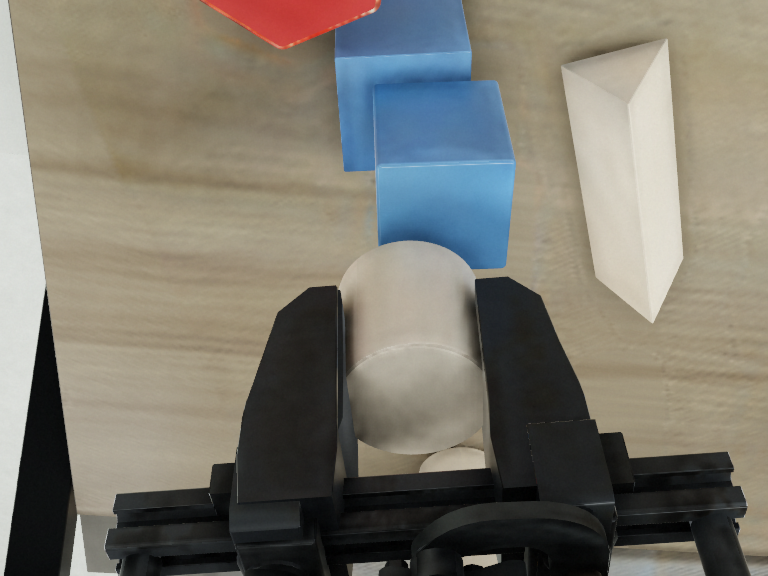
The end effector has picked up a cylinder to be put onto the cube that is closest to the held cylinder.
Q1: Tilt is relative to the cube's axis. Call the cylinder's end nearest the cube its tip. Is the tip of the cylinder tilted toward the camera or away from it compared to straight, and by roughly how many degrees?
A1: Away from the camera, 5°

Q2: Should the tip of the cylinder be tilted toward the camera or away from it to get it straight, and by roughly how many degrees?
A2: Toward the camera, 5°

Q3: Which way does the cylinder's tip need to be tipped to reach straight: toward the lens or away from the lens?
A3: Toward the lens, by 5°.

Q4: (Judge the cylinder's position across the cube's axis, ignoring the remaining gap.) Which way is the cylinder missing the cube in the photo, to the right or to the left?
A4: It's missing it to the left.

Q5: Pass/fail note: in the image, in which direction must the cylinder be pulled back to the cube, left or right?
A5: Right

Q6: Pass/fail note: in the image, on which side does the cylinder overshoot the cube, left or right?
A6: Left

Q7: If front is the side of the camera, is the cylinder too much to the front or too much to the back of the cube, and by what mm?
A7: Too much to the back, 13.2 mm.

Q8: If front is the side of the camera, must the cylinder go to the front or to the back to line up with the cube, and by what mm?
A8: To the front, 13.2 mm.

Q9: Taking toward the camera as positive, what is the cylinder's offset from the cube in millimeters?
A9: -13.2 mm
